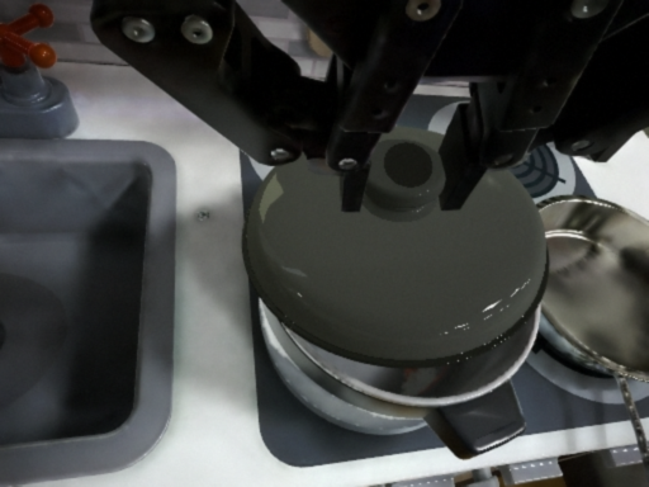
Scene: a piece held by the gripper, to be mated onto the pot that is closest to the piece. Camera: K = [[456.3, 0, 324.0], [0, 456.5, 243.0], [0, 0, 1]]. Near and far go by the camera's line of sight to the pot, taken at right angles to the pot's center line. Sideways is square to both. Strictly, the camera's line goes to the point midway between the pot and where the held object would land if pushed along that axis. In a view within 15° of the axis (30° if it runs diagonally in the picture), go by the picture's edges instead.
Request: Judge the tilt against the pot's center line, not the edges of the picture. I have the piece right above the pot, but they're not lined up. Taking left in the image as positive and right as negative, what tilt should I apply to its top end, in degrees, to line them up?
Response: -13°

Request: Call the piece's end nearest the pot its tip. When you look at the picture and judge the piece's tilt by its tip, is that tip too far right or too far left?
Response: The tip is too far right.

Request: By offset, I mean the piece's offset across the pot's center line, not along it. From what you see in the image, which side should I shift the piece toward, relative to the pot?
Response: The right

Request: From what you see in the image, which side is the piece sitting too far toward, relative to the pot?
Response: The left
